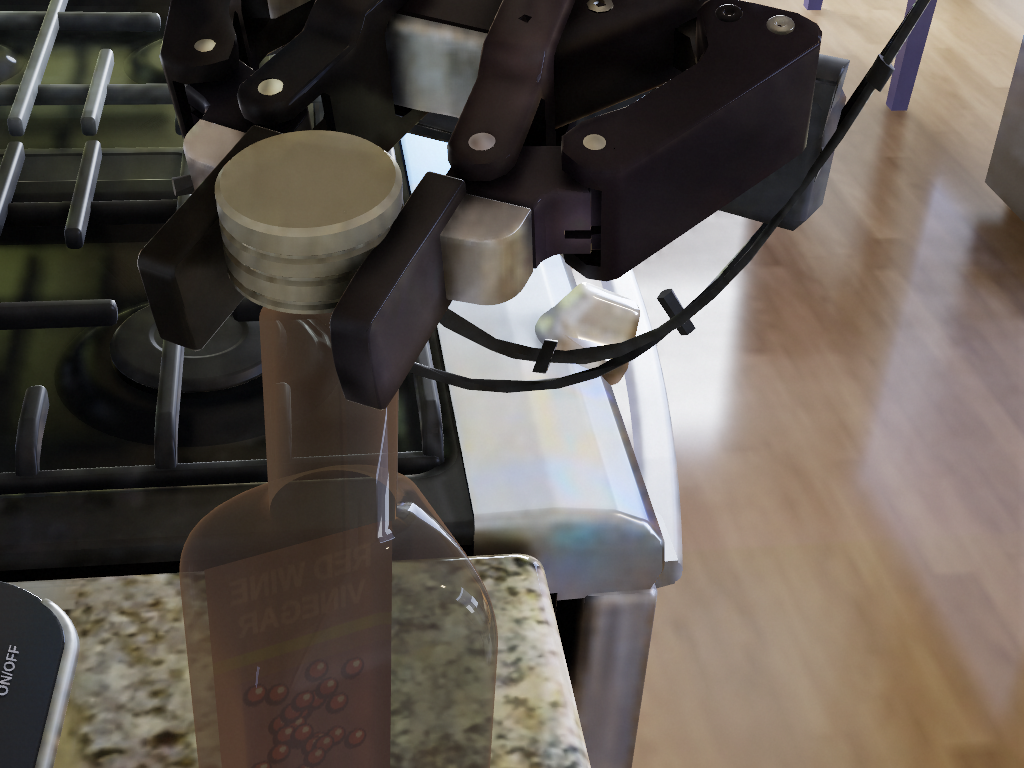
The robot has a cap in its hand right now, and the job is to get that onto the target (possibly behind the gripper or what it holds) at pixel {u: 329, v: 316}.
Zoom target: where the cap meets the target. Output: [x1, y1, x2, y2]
[120, 110, 470, 460]
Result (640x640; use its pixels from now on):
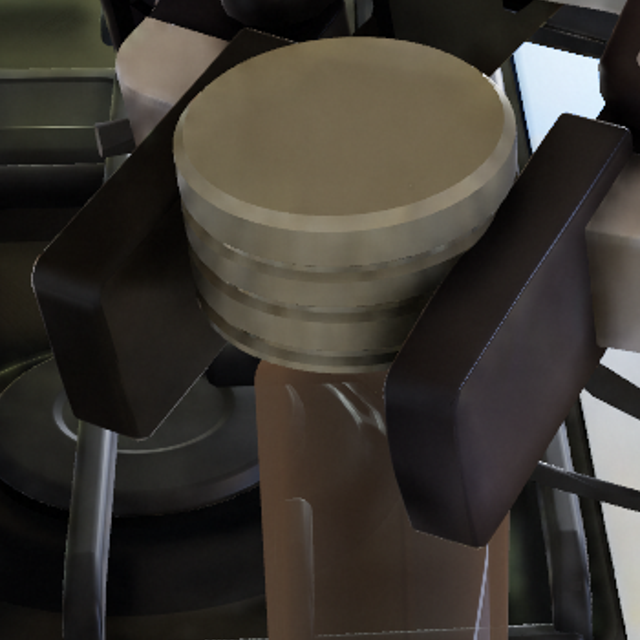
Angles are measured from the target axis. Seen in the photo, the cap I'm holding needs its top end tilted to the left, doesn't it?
No
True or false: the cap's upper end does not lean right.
true
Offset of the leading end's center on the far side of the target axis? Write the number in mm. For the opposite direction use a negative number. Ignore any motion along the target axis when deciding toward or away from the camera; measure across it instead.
-1
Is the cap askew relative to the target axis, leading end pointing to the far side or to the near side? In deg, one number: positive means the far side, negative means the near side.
8
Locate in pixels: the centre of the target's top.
x=383, y=377
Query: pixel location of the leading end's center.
x=359, y=272
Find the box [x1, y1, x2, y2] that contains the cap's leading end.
[195, 178, 523, 375]
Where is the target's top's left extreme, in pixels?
x=252, y=379
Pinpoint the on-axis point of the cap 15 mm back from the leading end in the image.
x=346, y=140
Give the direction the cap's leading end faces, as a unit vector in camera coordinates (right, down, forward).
[-0.01, 0.74, 0.67]
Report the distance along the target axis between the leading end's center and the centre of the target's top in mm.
12 mm
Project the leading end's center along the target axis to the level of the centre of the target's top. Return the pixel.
x=362, y=382
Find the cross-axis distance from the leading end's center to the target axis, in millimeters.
2 mm
